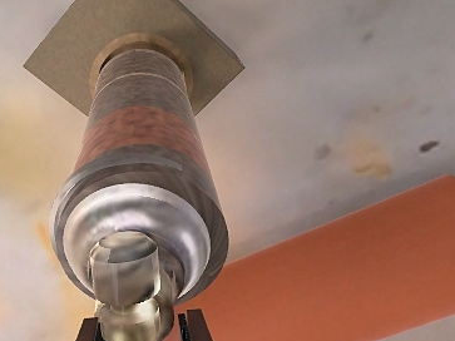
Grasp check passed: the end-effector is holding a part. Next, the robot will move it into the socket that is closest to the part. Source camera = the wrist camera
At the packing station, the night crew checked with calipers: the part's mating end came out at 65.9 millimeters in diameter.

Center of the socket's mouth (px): (141, 84)
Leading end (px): (140, 93)
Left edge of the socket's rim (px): (97, 84)
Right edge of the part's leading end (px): (186, 92)
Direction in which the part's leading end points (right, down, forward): [0.01, -0.39, 0.92]
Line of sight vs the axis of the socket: 20°
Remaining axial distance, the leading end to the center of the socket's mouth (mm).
Can't tell exactly at this size: probably 20 to 56 mm. A closer look would help.
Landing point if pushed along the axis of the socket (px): (140, 76)
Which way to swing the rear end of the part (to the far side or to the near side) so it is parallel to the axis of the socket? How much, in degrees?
Far side, 2°
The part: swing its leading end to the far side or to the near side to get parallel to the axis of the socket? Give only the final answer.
Near side
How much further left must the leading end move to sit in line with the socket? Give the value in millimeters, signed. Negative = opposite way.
-0.5
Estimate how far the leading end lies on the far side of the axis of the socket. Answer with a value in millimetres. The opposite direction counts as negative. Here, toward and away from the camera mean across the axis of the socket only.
-6.1
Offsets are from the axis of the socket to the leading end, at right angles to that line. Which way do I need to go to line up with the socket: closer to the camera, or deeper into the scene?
Deeper into the scene.
